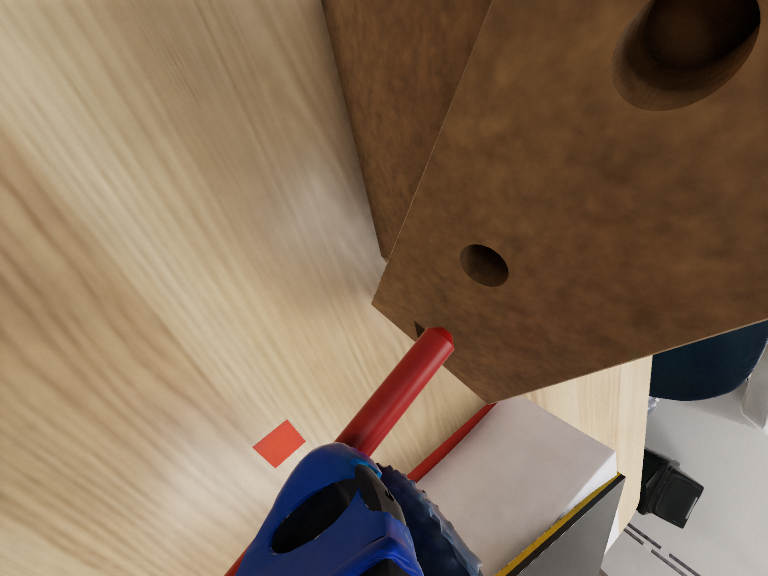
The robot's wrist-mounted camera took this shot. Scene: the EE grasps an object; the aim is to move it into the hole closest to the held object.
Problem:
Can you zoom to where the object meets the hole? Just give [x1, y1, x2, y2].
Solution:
[310, 190, 570, 450]
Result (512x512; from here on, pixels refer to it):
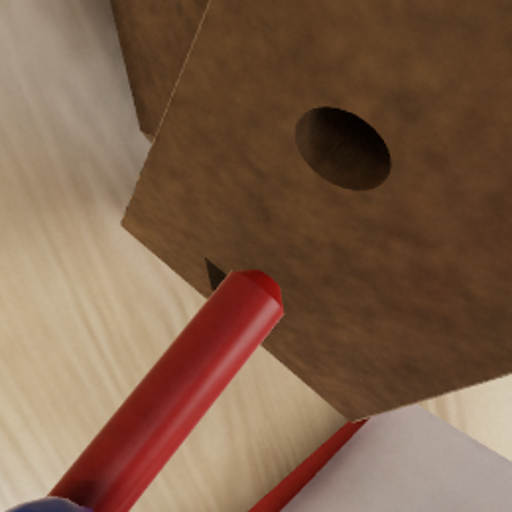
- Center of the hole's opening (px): (340, 150)
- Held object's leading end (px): (267, 279)
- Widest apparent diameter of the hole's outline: 106 px
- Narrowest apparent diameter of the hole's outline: 71 px
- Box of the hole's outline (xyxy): [295, 106, 391, 190]
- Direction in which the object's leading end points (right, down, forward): [0.65, -0.73, 0.21]
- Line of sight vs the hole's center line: 48 degrees
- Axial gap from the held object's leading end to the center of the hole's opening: 17.9 mm
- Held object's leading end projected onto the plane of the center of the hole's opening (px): (339, 186)
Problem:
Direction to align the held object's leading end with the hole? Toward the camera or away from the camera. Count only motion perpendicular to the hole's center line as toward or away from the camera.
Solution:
Toward
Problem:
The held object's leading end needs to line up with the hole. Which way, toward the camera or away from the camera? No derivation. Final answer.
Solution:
Toward
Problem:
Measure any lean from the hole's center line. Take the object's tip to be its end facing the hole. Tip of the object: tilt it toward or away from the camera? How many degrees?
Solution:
Away, 16°
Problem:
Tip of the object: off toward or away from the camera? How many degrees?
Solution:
Toward, 16°
